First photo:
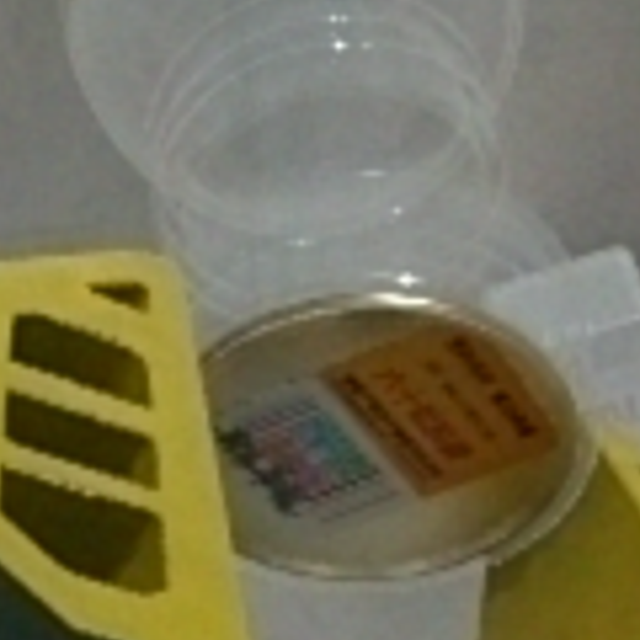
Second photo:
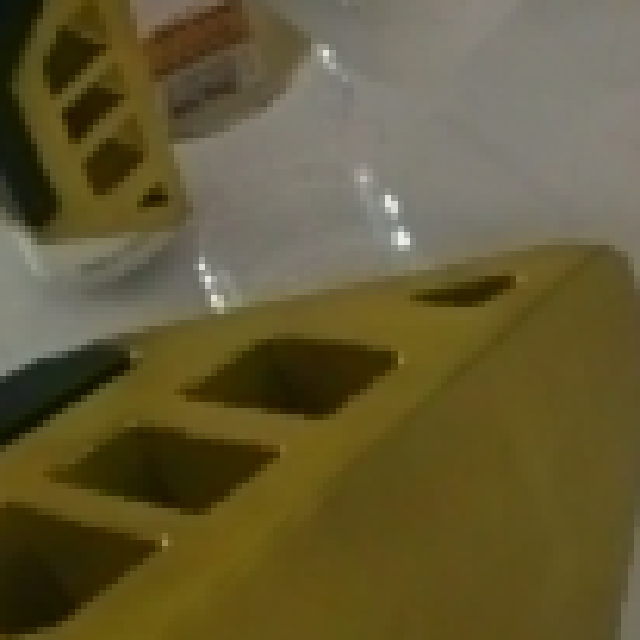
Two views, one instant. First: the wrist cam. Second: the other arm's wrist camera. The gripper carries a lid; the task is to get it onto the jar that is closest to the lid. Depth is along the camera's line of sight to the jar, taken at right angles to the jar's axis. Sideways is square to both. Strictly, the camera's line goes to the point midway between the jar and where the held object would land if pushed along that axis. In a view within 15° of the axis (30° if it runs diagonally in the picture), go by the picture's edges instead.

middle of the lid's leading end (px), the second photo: (245, 136)
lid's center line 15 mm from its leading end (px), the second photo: (209, 60)
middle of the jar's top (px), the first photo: (338, 219)
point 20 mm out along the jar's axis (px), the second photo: (245, 112)
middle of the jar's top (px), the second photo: (287, 216)

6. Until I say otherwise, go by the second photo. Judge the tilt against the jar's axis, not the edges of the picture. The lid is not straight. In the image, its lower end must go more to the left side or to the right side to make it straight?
left

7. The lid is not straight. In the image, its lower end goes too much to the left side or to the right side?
right
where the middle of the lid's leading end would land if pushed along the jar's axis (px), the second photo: (279, 217)

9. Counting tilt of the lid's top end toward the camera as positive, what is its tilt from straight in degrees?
5°

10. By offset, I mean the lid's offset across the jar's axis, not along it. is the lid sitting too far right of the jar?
no

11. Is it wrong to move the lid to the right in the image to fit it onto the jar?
No
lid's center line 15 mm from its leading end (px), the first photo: (369, 452)
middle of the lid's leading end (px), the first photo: (362, 323)
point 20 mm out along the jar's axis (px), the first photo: (369, 371)
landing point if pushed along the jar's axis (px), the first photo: (338, 206)
